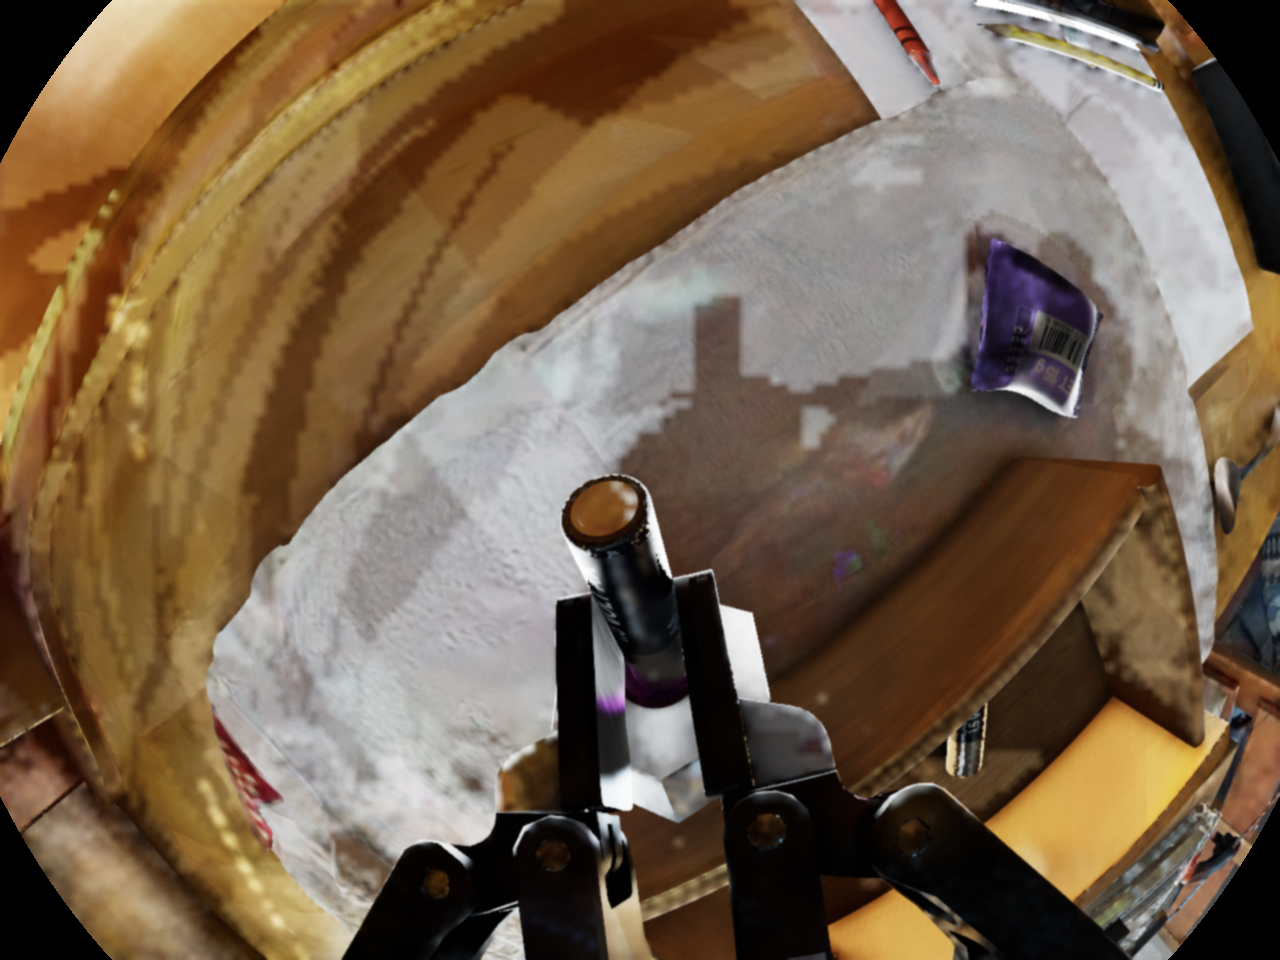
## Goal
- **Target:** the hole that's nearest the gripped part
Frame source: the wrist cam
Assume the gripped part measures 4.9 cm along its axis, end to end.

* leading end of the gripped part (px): (662, 662)
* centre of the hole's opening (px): (657, 670)
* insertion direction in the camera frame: [0.17, 0.82, 0.55]
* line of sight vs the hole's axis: 35°
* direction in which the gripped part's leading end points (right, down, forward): [0.17, 0.72, 0.68]
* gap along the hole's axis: 1.5 mm
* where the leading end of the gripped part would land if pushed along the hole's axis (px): (663, 666)
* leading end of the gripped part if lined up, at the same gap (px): (656, 666)
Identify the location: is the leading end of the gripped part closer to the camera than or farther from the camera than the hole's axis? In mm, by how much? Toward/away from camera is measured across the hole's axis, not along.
farther, 0.7 mm
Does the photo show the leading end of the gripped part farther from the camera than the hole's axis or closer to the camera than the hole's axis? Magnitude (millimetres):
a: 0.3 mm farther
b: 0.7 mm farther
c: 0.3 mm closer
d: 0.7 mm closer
b
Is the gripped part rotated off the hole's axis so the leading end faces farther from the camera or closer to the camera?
farther
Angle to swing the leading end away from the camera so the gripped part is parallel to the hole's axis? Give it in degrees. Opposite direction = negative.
-9
